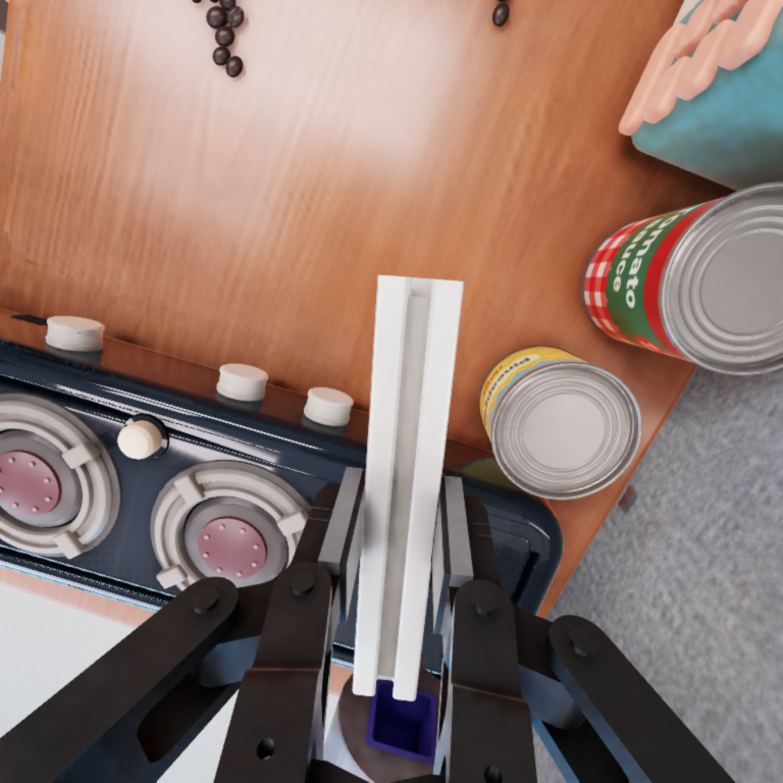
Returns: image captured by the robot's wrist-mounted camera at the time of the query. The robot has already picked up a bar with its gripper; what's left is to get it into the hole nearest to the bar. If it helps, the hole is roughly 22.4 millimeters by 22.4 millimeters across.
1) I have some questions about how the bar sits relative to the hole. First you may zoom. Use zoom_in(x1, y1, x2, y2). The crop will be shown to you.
zoom_in(140, 343, 580, 783)
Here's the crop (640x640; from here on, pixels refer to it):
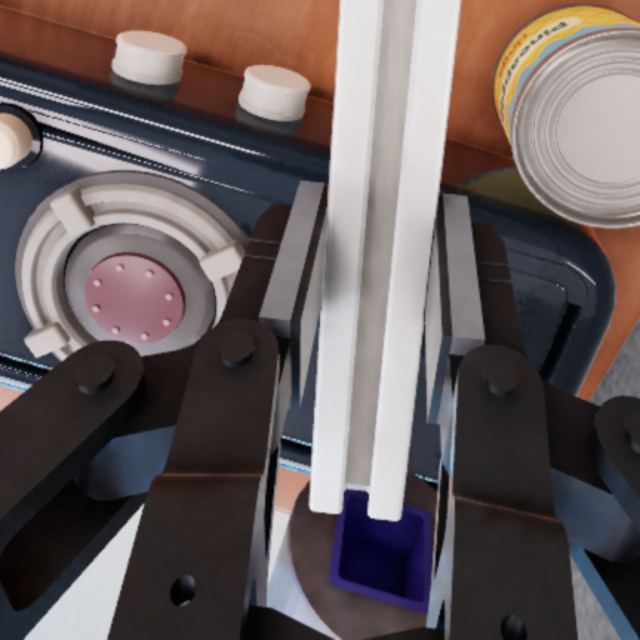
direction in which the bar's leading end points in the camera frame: [-0.07, 0.96, 0.27]
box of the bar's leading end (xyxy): [307, 432, 402, 521]
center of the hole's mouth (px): (383, 545)

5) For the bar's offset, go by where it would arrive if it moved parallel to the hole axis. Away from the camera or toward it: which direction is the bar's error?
Toward the camera.
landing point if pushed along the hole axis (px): (329, 556)
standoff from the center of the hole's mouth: 28 mm
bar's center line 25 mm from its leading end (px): (365, 389)

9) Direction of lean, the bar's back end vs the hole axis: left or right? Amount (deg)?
10.8 deg left

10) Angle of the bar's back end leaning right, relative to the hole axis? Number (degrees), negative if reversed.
-10.8
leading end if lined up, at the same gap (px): (413, 465)
